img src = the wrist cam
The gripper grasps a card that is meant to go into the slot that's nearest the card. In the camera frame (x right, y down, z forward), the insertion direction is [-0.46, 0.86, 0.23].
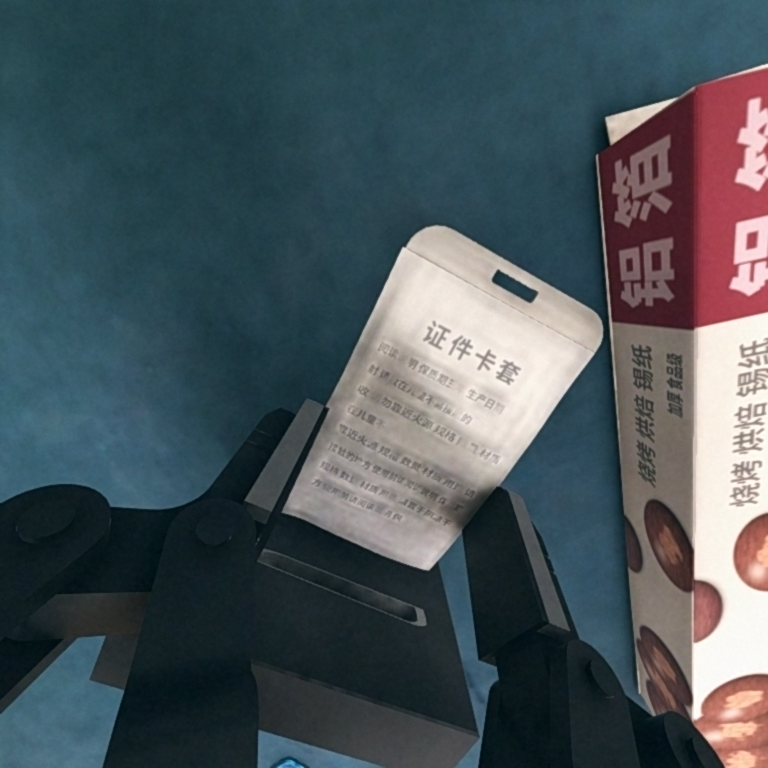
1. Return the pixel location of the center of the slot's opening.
(337, 585)
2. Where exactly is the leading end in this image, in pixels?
(356, 542)
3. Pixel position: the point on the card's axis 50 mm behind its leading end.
(428, 423)
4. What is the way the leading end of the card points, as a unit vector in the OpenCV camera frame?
[-0.44, 0.84, 0.31]
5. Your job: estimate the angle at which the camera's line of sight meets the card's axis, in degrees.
47 degrees
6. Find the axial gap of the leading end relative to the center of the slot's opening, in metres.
0.0128 m
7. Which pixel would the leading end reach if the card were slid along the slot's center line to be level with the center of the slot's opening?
(339, 570)
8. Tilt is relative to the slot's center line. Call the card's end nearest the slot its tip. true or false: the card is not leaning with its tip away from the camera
false
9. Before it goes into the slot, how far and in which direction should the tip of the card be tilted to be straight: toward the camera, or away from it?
5° toward the camera
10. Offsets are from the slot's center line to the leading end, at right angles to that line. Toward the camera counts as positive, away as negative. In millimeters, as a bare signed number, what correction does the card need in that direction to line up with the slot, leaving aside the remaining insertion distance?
5.9
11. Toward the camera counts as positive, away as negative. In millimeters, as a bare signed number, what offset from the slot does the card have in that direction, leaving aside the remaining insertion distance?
-5.9
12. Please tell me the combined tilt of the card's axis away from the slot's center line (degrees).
5 degrees
